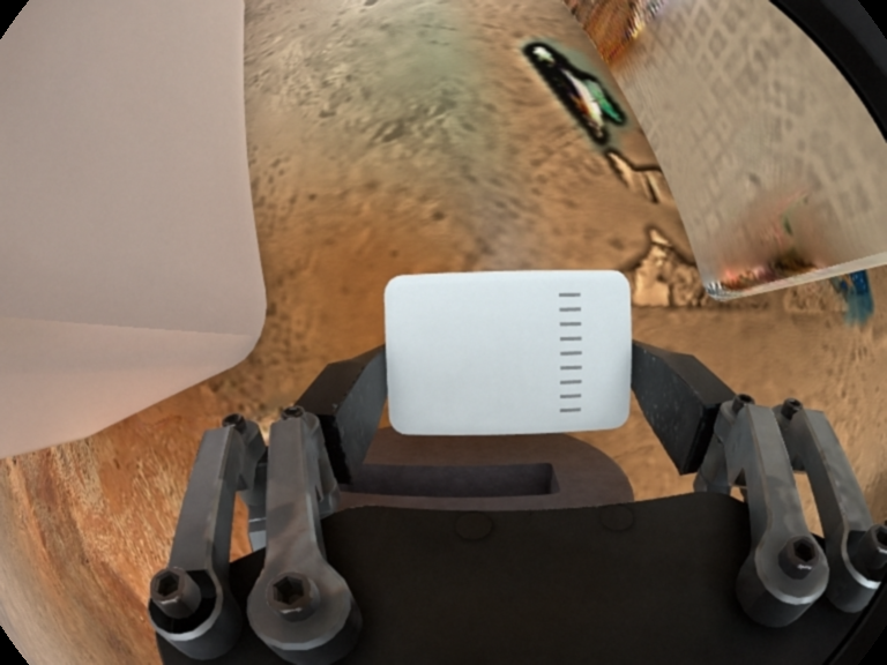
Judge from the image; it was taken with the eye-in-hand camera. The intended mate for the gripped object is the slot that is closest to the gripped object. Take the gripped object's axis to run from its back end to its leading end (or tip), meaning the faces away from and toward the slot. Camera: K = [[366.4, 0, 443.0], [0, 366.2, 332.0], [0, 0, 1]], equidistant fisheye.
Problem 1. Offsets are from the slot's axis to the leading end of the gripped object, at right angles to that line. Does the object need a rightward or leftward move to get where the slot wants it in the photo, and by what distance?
Leftward, 24.7 mm
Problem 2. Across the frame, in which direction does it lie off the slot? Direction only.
right
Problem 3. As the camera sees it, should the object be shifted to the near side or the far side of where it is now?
the near side
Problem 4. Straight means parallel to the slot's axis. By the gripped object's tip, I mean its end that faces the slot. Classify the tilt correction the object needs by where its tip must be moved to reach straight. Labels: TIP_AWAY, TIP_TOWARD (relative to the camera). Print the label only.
TIP_AWAY
